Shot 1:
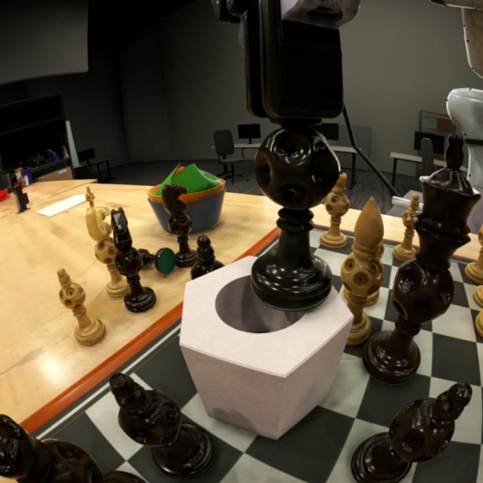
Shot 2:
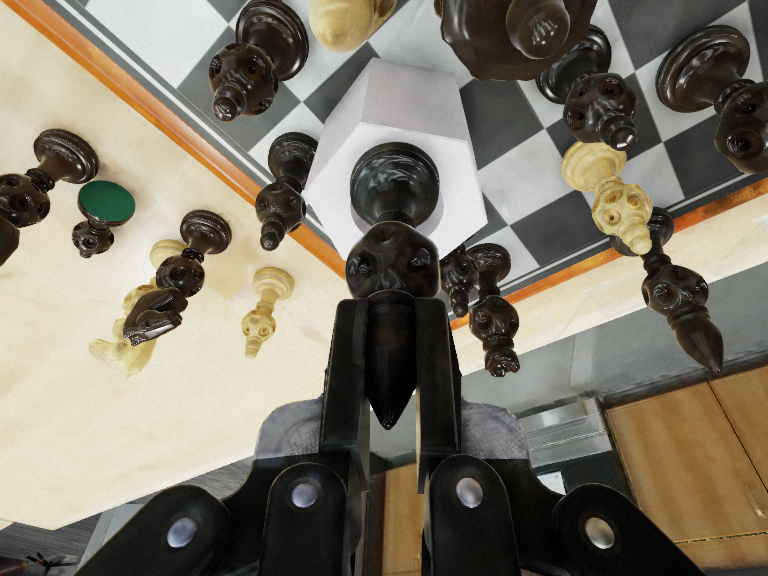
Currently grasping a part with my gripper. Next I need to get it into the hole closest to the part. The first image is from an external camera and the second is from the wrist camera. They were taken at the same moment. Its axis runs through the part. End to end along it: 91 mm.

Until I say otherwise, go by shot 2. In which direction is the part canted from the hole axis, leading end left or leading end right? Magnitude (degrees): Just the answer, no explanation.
1 degree left
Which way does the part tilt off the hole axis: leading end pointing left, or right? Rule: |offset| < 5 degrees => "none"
none
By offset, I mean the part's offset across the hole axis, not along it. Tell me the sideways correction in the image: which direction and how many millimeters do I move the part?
Right, 1.1 mm
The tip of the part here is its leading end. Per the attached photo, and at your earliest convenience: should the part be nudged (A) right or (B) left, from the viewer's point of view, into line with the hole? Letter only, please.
A
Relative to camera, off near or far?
Near
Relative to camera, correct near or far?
Far
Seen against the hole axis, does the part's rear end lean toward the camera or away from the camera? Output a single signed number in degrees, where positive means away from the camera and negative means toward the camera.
-1
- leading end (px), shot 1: [291, 285]
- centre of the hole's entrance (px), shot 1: [261, 299]
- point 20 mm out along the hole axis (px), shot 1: [260, 254]
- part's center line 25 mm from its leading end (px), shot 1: [295, 226]
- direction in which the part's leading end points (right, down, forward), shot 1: [0.05, 0.89, 0.45]
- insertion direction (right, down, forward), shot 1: [0.07, 0.89, 0.44]
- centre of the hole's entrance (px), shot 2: [397, 209]
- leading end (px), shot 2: [395, 182]
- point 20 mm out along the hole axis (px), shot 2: [395, 243]
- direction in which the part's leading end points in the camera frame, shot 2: [0.03, -0.71, 0.70]
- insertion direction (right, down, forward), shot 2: [0.04, -0.72, 0.69]
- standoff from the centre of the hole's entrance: 2.5 mm
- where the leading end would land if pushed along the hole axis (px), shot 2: [395, 178]
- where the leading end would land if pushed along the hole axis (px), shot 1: [291, 290]
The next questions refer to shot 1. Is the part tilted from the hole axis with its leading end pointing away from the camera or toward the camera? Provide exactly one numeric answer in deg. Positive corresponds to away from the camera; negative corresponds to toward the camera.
0
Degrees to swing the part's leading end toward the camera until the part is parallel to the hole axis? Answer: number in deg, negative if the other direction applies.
0
